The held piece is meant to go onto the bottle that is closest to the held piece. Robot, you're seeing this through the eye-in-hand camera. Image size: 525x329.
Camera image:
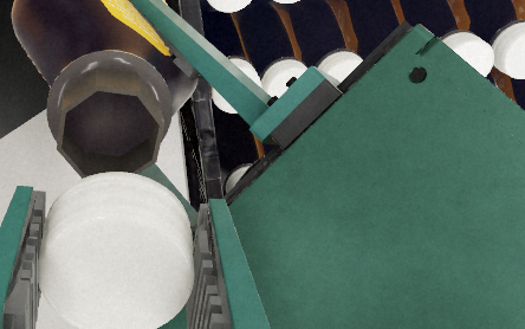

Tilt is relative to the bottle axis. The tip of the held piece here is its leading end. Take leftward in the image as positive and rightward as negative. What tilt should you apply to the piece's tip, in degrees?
4°
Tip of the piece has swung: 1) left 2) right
2
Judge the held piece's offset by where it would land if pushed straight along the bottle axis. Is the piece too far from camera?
Yes
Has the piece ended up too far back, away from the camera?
Yes
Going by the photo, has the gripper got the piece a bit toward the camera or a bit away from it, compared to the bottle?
A bit away from the camera, 12 mm.
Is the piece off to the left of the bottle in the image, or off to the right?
It's off to the right.
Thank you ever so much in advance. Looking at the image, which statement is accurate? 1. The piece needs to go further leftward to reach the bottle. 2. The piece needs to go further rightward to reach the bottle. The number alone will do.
1
